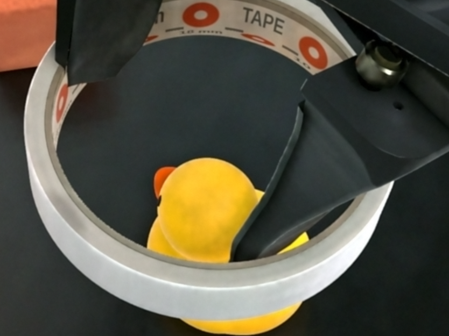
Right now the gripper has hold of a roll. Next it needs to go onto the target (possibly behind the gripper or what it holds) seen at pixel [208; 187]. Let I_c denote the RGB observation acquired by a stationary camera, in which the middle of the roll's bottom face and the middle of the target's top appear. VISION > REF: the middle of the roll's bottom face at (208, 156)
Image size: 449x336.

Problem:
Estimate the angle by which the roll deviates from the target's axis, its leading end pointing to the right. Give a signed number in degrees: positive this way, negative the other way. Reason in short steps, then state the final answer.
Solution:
Leading end at (208, 156)
10 mm back along its center line: (211, 134)
If it were straight, that would be at (209, 136)
The difference has a component of 2.4 px to the right
At about 4.12 px/mm, that's 2.4 / 4.12 = 0.6 mm
Its back end leans asin(0.6 / 10) = 3° that way, so its leading end points to the left
So: -3
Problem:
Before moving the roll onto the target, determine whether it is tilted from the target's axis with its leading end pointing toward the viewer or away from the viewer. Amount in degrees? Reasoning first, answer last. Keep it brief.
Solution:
Leading end at (208, 156)
10 mm back along its center line: (211, 134)
If it were straight, that would be at (209, 136)
The difference has a component of 2.0 px away from the viewer
At about 3.56 px/mm, that's 2.0 / 3.56 = 0.6 mm
Its back end leans asin(0.6 / 10) = 3° that way, so its leading end points toward the viewer
So: toward, 3 degrees
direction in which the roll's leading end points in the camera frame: [-0.07, 0.53, 0.84]
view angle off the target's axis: 27 degrees
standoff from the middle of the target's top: 17.8 mm
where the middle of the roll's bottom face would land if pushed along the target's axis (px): (207, 189)
